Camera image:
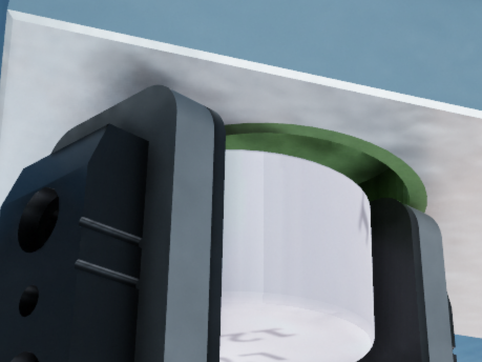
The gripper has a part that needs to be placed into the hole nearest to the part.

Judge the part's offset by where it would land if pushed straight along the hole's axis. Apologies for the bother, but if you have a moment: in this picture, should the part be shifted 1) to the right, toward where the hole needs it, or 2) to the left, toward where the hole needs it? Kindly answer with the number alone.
1
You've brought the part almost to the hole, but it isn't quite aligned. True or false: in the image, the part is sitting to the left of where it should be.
True
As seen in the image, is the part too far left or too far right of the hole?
Too far left
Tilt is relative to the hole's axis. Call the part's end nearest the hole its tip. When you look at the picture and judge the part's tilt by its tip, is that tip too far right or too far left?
The tip is too far left.
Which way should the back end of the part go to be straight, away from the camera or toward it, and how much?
Toward the camera, 3 degrees.
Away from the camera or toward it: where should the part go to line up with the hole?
Away from it
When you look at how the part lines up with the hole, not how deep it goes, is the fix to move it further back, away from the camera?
Yes
